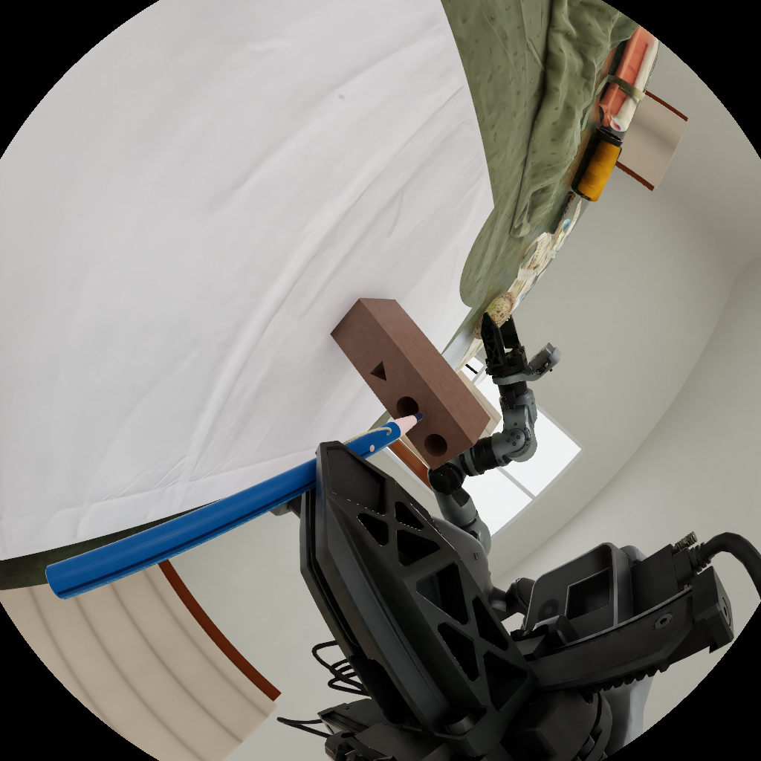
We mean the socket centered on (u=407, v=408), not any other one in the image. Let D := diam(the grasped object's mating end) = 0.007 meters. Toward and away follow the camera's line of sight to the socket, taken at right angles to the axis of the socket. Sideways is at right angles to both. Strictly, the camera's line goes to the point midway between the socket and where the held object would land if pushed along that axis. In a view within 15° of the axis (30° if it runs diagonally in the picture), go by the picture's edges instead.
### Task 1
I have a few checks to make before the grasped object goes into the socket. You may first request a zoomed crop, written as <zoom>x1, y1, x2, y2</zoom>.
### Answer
<zoom>380, 370, 490, 480</zoom>
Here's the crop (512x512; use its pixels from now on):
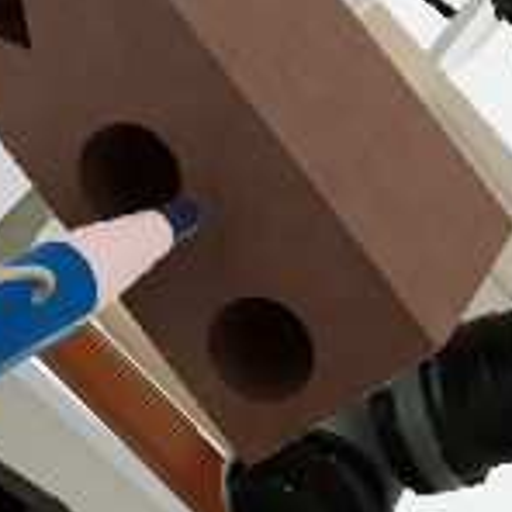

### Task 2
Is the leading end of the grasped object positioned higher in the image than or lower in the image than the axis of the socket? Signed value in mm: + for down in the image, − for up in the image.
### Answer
5.8

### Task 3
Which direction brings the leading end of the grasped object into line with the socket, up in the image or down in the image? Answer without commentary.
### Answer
Up

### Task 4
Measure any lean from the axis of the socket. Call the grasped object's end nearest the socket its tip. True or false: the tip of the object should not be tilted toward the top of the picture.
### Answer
False

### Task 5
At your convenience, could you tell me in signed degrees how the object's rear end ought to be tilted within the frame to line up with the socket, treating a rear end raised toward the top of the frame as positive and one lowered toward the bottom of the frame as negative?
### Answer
-4.5°

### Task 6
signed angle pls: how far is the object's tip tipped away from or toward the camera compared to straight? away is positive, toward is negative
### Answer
-4.3°

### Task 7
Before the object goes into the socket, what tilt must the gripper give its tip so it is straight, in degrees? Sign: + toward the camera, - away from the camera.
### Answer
-4.3°

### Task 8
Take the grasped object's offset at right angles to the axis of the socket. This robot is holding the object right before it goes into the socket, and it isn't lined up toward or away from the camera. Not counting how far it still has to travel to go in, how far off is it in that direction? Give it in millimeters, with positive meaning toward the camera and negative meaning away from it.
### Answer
+4.9 mm

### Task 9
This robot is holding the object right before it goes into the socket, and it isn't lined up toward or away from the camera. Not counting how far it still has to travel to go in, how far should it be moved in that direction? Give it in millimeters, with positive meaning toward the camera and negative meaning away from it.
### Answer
-4.9 mm

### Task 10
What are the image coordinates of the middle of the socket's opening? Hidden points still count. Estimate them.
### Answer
[128, 178]

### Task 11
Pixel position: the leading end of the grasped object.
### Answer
[197, 207]

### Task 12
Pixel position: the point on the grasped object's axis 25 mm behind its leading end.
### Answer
[34, 297]

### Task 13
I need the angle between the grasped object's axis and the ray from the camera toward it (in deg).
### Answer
34.3°

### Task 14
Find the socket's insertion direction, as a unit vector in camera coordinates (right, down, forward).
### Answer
[0.51, -0.21, 0.83]

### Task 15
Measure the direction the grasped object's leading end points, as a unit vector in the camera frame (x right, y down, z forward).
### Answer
[0.60, -0.18, 0.78]

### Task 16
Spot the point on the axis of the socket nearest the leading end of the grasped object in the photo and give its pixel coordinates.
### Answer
[123, 181]

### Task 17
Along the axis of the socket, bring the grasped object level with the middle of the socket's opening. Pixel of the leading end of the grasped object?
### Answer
[202, 204]
